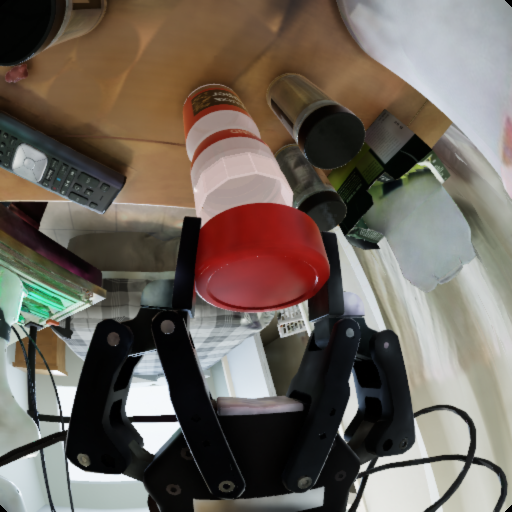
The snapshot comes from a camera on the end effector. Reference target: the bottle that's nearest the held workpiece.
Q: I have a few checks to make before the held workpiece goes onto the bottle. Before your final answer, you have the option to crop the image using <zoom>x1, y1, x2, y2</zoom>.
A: <zoom>120, 120, 360, 360</zoom>
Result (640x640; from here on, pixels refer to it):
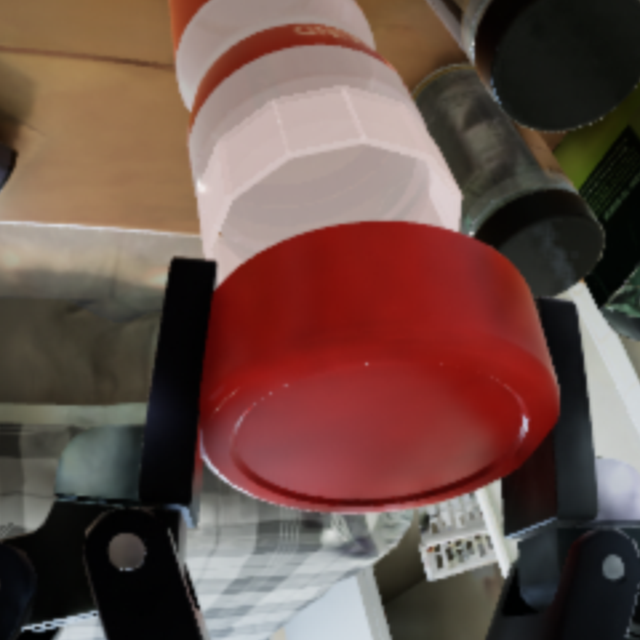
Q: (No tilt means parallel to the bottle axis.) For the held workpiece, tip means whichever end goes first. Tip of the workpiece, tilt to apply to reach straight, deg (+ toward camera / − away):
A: 5°
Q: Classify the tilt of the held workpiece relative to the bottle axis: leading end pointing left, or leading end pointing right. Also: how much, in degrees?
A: Right, 9 degrees
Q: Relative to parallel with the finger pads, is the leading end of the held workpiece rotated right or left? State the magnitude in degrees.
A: Left, 3 degrees
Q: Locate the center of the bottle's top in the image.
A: (337, 243)
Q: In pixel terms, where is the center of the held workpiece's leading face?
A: (368, 343)
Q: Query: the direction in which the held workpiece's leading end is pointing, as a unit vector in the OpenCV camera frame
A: [-0.08, -0.81, 0.58]
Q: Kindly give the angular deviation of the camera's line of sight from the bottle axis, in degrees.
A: 48 degrees
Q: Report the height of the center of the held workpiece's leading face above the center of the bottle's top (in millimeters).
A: 22.3 mm
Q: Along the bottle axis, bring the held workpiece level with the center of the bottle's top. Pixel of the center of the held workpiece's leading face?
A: (337, 245)
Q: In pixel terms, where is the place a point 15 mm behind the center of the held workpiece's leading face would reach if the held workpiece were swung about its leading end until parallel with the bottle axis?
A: (393, 422)
